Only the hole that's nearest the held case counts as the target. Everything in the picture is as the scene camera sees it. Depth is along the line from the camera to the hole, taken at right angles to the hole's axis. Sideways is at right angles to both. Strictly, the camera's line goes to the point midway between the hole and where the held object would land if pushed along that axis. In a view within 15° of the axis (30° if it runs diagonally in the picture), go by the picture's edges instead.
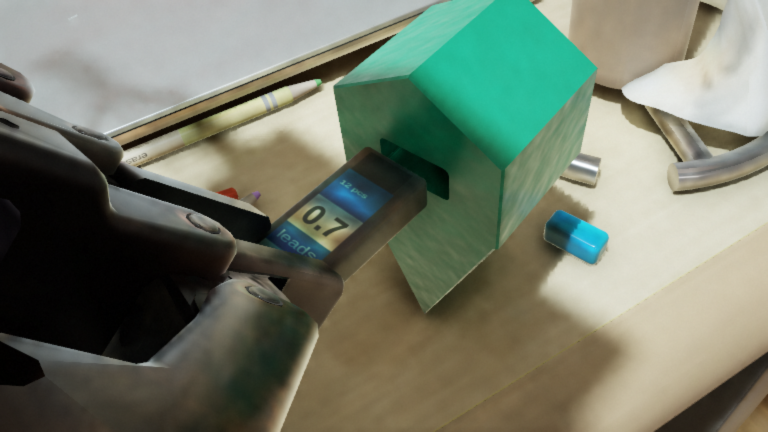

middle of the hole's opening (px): (414, 169)
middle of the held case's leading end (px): (398, 174)
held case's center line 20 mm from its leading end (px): (338, 226)
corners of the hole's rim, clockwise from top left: (379, 136), (448, 171), (449, 202), (382, 166)
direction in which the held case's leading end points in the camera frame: [0.67, -0.60, 0.44]
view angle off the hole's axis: 58 degrees
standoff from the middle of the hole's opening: 2.5 mm
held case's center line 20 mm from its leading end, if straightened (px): (341, 229)
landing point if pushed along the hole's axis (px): (405, 167)

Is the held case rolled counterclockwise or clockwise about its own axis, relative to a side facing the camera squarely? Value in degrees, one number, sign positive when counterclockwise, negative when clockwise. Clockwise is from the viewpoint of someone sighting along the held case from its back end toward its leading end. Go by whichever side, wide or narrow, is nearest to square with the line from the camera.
34

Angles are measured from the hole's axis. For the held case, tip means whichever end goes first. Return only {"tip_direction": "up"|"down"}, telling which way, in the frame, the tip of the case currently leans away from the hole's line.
{"tip_direction": "down"}

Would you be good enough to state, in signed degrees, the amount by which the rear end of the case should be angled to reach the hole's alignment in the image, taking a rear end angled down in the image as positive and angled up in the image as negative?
+3°

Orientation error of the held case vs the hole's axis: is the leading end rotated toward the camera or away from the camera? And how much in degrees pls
1 degree toward

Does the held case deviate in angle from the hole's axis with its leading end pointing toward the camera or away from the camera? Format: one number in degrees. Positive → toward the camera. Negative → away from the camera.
1

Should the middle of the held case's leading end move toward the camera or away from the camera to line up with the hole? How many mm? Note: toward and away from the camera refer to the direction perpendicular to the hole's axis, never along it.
2.4 mm toward
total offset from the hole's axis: 3.0 mm
